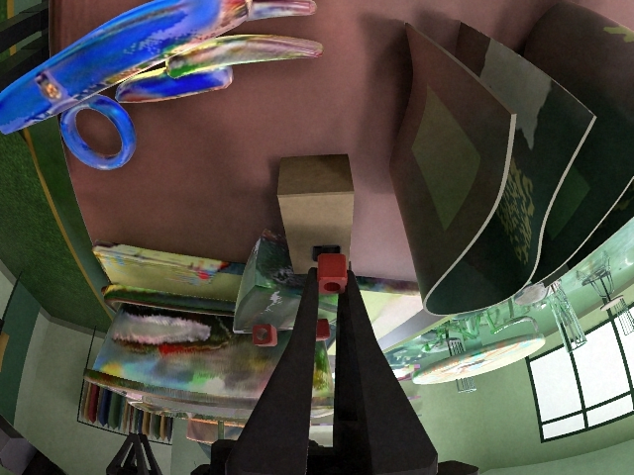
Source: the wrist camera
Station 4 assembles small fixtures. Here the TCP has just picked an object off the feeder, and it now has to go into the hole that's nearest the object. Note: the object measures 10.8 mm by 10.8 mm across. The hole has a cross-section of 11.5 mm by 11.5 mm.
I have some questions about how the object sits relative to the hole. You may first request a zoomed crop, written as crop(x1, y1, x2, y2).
crop(300, 220, 400, 320)
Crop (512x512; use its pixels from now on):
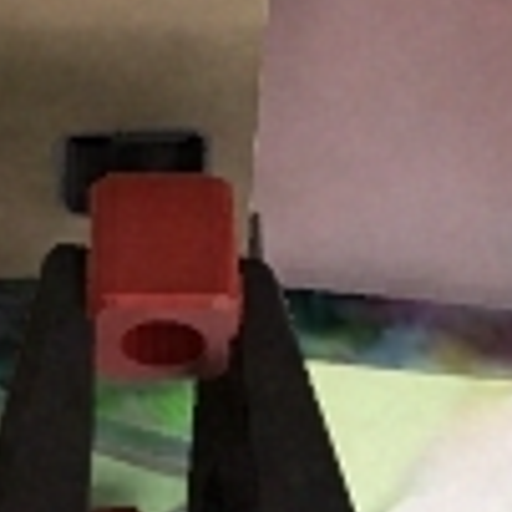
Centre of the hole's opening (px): (133,175)
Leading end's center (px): (160,213)
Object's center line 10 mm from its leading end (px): (162,321)
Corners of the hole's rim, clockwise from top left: (56,136), (206,129), (203,210), (65,217)
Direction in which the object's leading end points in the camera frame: [0.02, -0.74, 0.67]
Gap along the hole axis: 4.8 mm
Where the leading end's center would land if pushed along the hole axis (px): (157,162)
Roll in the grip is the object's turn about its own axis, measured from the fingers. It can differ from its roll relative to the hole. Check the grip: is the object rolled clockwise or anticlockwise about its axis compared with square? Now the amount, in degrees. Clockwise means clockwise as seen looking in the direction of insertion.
Anticlockwise, 6°
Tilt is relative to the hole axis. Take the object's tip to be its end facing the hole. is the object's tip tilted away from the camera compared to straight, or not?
yes
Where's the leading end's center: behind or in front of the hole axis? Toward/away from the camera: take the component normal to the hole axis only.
In front
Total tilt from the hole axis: 5°
